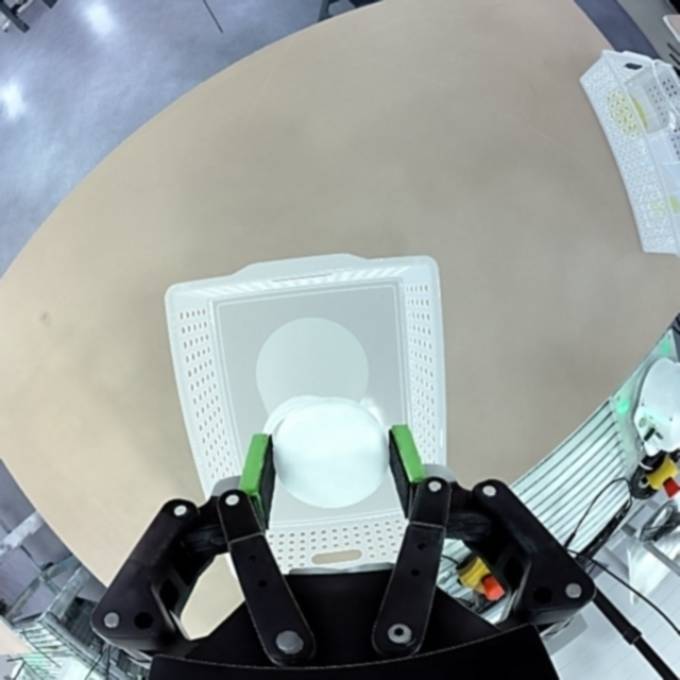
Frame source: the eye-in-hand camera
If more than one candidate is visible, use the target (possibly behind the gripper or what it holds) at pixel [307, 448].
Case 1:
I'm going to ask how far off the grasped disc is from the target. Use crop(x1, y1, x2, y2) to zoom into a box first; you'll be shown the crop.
crop(170, 290, 430, 550)
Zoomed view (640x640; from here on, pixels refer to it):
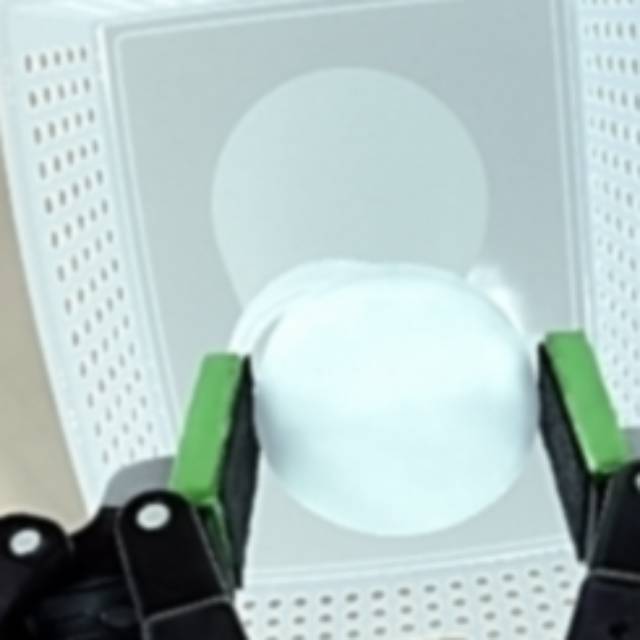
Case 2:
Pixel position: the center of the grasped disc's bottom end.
(396, 389)
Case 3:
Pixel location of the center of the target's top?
(338, 389)
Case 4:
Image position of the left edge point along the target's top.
(222, 387)
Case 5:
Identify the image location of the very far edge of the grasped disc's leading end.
(396, 502)
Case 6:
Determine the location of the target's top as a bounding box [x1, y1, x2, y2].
[223, 280, 452, 486]
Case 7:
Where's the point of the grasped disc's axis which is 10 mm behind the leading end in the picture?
(397, 412)
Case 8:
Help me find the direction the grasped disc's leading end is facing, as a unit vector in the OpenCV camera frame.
[-0.05, -0.13, 0.99]
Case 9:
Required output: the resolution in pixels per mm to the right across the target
5.1
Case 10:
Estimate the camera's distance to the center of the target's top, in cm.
16.8 cm
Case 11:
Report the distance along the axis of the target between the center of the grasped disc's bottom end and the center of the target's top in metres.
0.0011 m
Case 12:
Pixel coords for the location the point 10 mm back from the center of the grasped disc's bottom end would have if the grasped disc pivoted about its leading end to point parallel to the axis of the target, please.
(398, 412)
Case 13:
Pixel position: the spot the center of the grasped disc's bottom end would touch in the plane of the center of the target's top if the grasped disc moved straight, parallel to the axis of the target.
(395, 387)
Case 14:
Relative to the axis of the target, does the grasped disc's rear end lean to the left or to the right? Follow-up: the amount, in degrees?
1° left
